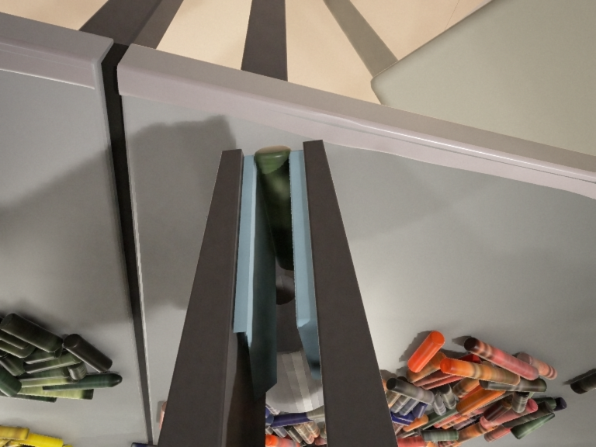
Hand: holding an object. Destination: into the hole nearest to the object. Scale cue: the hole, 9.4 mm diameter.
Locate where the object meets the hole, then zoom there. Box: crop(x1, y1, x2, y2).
crop(210, 160, 410, 360)
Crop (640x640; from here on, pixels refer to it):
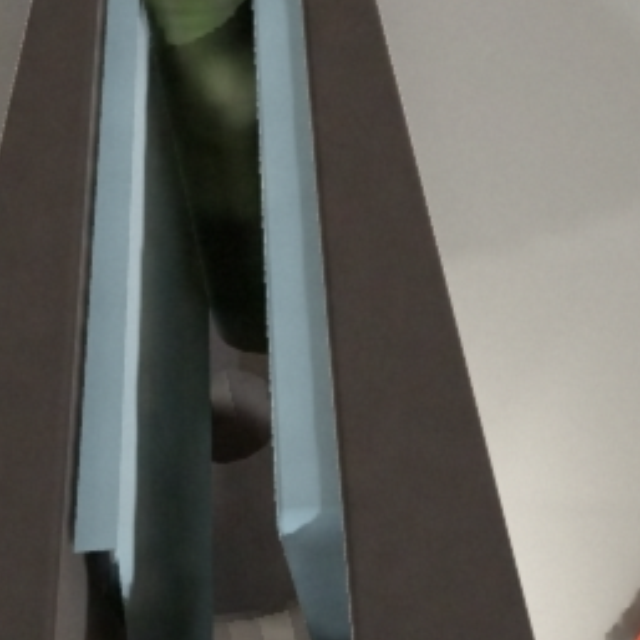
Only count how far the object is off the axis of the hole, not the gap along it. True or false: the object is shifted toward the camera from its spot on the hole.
False
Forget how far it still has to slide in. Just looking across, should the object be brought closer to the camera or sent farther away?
closer
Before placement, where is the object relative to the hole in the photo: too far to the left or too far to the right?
It's too far to the right.
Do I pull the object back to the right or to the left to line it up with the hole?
left
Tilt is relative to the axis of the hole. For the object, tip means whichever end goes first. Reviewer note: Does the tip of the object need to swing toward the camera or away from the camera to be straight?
The tip needs to swing 8° away from the camera.
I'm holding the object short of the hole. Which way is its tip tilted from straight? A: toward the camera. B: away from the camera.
A
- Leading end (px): (266, 332)
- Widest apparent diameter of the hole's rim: 111 px
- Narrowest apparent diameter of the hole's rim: 91 px
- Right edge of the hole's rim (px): (280, 403)
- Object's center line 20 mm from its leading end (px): (231, 136)
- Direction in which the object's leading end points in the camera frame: [0.12, 0.77, 0.62]
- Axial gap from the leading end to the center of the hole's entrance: 7.9 mm
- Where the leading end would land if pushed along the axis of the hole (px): (276, 387)
